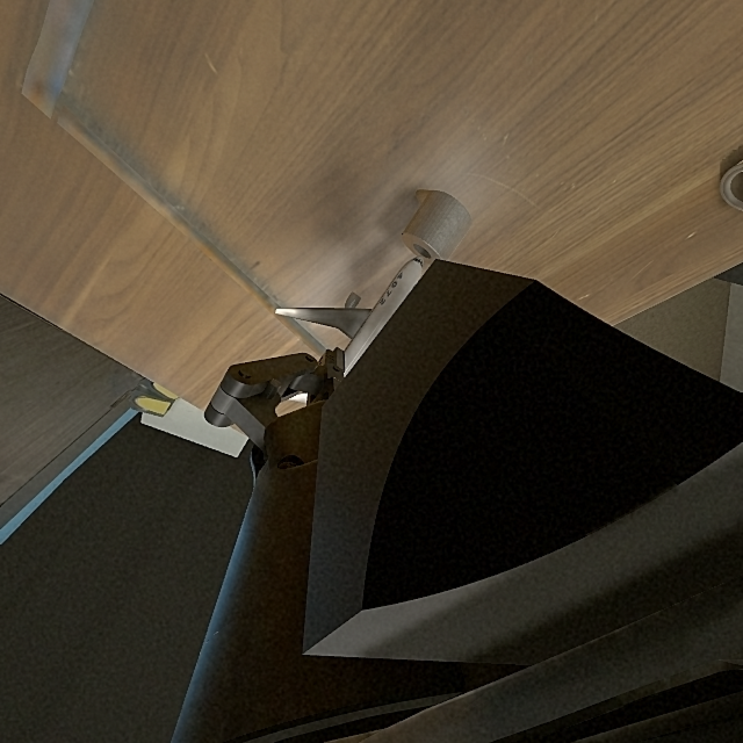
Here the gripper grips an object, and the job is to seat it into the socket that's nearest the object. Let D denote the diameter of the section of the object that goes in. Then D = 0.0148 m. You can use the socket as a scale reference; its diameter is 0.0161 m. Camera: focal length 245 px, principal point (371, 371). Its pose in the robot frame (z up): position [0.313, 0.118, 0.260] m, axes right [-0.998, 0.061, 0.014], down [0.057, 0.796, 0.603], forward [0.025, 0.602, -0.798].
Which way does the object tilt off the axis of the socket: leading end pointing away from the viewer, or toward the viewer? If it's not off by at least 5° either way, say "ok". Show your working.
If it were straight, the object would be seen about 75° from end-on
It's seen about 73° from end-on
Its tail end leans 75 - 73 = 2° toward the viewer, so its leading end points away from the viewer
Answer: ok
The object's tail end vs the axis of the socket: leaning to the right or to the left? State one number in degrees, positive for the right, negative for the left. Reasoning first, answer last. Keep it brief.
Leading end at (421, 256)
50 mm back along its center line: (382, 314)
If it were straight, that would be at (382, 314)
The difference has a component of 0.1 px to the right
At about 1.31 px/mm, that's 0.1 / 1.31 = 0.1 mm
Its tail end leans asin(0.1 / 50) = 0° that way
Answer: 0
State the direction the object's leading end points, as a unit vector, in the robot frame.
[-0.62, -0.70, -0.35]
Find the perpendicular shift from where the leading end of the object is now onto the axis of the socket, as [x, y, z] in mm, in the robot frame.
[1.5, -1.2, -0.3]
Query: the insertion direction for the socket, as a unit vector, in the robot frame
[-0.62, -0.72, -0.31]
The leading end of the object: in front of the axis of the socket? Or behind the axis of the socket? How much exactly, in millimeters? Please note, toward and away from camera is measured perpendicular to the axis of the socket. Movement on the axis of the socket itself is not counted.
Can't tell exactly from this view: probably between 7.0 mm in front and 5.0 mm behind. I'd look again from closer, or from another side.
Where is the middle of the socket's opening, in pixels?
(422, 251)
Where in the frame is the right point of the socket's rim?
(430, 258)
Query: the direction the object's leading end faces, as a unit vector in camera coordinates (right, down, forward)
[0.57, -0.80, -0.16]
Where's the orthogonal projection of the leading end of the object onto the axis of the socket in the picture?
(419, 254)
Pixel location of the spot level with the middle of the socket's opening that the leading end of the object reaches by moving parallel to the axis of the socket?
(424, 253)
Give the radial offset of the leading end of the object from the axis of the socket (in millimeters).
1.9 mm
